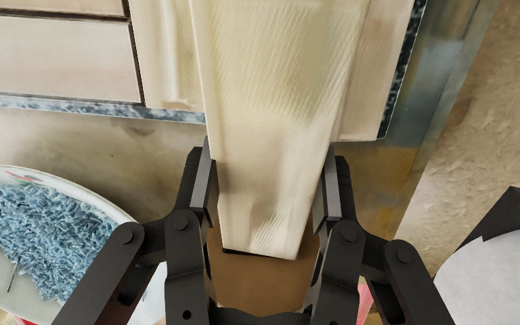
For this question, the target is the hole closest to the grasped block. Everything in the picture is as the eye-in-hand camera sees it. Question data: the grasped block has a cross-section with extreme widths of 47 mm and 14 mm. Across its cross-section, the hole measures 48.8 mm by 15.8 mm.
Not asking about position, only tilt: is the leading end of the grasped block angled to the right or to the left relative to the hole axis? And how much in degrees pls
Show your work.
Leading end at [260, 244]
50 mm back along its center line: [263, 198]
If it were straight, that would be at [264, 198]
The difference has a component of 0.3 px to the left
At about 1.94 px/mm, that's 0.3 / 1.94 = 0.2 mm
Its back end leans asin(0.2 / 50) = 0° that way
So: 0°
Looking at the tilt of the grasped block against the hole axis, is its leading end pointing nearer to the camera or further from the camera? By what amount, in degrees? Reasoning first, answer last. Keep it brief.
If it were straight, the grasped block would be seen about 27° from end-on
It's seen about 27° from end-on
Its back end leans 27 - 27 = 0°
So: 0°
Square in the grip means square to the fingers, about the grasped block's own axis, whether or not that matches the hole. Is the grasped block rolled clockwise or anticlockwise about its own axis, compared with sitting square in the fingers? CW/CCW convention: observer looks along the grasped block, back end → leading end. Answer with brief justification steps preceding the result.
Across its leading end, its midline runs from [225, 238] to [296, 250]
Square in the fingers, that would run from [224, 241] to [296, 246]
So it's rolled about 6° clockwise
So: Clockwise
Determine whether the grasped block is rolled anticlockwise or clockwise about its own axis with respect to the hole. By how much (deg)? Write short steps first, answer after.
Across its leading end, its midline runs from [225, 238] to [296, 250]
Matched to the hole, that would run from [224, 241] to [296, 247]
So it's rolled about 5° clockwise
So: Clockwise, 5°
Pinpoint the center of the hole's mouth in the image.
[261, 244]
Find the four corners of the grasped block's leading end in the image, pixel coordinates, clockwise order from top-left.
[227, 228], [297, 240], [295, 261], [222, 248]
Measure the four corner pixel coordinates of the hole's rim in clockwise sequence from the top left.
[225, 230], [298, 237], [299, 260], [221, 252]
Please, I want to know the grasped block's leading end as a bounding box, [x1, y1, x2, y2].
[222, 228, 297, 261]
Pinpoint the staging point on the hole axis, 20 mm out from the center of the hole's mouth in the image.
[262, 229]
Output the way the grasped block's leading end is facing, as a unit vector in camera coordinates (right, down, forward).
[-0.03, 0.69, 0.73]
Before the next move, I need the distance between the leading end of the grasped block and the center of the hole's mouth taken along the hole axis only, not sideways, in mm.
0.2 mm
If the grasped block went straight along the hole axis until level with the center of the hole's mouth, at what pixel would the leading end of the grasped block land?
[260, 244]
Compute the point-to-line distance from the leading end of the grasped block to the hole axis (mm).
0.5 mm
